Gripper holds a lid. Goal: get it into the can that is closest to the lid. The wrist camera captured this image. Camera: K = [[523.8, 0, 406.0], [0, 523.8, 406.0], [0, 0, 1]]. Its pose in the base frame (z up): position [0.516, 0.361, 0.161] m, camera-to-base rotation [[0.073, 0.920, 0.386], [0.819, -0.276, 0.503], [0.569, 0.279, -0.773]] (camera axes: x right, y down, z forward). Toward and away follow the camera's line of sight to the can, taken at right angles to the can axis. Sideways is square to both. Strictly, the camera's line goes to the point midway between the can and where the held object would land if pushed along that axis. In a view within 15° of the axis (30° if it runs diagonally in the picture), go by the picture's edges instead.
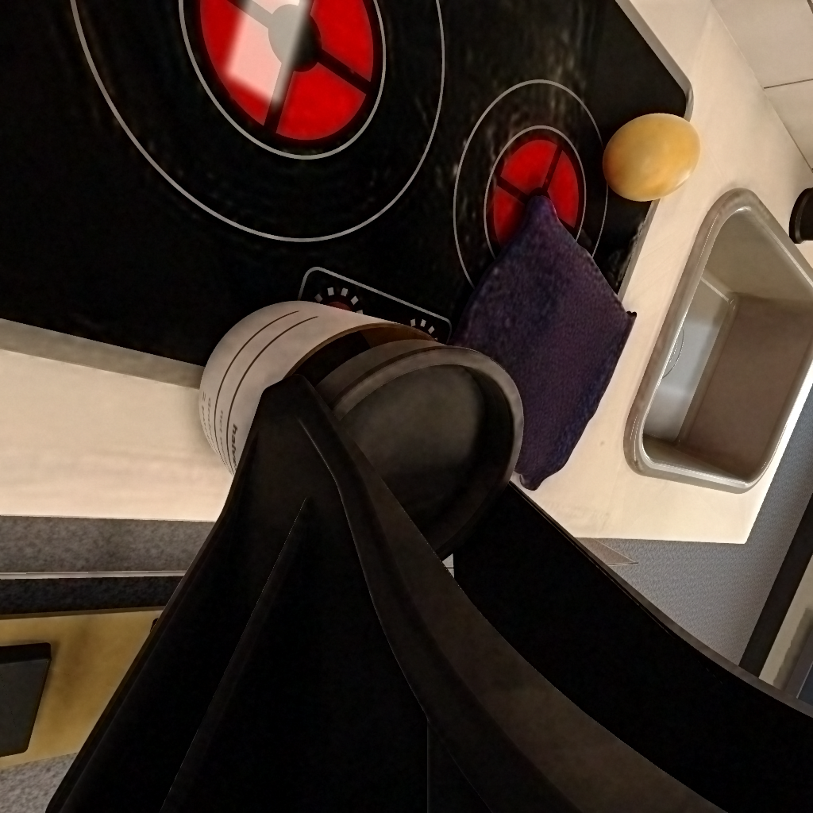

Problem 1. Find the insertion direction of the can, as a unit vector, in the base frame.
[0.00, 0.00, -1.00]
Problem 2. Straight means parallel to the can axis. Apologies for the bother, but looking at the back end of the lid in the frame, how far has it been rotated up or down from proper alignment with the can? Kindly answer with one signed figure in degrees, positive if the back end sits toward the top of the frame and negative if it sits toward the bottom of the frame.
-8.5°
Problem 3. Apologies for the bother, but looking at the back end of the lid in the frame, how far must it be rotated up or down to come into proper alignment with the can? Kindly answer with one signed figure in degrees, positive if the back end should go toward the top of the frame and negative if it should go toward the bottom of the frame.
+8.5°
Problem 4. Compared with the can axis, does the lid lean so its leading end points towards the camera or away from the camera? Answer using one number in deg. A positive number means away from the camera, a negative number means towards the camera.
-5.0
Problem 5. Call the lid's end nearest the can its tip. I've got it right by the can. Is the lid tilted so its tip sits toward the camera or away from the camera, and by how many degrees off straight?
Tip toward the camera, 5.0°
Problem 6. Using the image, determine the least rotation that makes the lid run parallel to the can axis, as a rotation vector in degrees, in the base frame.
[-3, -9, 0]
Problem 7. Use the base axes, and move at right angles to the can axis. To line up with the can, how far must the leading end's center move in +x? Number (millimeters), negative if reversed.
0.2
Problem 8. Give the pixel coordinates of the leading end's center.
[389, 454]
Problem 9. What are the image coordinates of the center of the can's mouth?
[374, 447]
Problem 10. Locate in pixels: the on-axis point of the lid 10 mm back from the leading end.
[411, 476]
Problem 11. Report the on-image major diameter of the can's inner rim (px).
244
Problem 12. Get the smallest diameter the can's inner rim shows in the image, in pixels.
191
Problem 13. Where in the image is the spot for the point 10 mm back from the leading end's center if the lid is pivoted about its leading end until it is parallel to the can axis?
[412, 469]
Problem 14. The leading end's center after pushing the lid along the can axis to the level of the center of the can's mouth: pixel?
[376, 445]
